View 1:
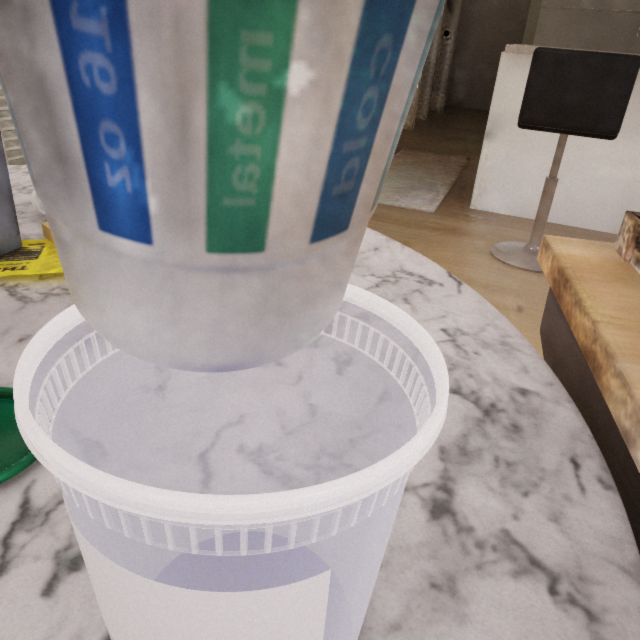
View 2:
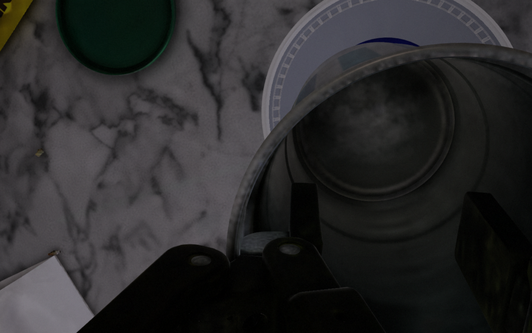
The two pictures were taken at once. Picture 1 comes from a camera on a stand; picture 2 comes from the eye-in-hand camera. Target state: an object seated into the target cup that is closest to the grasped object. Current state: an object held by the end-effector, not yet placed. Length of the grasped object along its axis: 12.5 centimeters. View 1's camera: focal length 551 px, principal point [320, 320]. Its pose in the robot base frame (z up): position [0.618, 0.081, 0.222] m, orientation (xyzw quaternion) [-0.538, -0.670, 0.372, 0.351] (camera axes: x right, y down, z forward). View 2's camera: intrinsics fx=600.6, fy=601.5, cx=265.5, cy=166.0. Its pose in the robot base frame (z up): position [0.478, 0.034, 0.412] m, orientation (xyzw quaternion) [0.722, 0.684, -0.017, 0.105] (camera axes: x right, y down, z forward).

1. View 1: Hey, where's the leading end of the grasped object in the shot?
[213, 282]

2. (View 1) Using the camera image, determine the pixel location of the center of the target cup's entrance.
[243, 346]

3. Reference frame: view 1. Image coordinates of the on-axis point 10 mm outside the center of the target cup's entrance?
[244, 315]

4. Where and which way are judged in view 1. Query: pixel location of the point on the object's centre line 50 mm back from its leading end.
[216, 88]

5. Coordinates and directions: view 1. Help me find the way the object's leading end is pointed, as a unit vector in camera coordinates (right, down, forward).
[-0.14, 0.74, 0.66]

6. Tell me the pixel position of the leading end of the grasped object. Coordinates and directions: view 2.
[374, 124]

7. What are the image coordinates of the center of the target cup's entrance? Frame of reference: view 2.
[389, 112]

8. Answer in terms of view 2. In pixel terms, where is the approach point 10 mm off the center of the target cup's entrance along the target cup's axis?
[390, 113]

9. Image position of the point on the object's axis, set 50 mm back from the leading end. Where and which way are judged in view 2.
[393, 163]

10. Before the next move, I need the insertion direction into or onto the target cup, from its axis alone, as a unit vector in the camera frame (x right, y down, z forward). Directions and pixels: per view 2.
[0.17, -0.13, 0.98]

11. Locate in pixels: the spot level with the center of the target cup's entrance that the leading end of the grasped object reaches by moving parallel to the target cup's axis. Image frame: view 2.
[373, 121]

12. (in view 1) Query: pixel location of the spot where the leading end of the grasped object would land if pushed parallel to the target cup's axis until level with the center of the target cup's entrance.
[215, 349]

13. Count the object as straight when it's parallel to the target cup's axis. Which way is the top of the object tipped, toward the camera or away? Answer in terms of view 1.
toward

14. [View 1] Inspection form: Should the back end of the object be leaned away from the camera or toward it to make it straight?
The back end should be leaned 14° away from the camera.

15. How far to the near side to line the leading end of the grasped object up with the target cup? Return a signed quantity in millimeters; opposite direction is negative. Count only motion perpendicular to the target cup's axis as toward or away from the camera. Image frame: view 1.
-1.1

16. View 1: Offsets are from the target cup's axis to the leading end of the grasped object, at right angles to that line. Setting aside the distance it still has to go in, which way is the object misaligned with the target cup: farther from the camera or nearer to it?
Nearer

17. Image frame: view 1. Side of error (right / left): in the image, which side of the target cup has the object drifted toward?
Left

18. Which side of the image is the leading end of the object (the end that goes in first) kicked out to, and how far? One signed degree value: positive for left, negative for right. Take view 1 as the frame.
2°

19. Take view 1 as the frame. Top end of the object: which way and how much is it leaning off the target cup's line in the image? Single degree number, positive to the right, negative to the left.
2°

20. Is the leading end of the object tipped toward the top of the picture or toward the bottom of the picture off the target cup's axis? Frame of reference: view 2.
up

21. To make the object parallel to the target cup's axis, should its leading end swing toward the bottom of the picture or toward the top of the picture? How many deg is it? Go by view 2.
down, 12 degrees
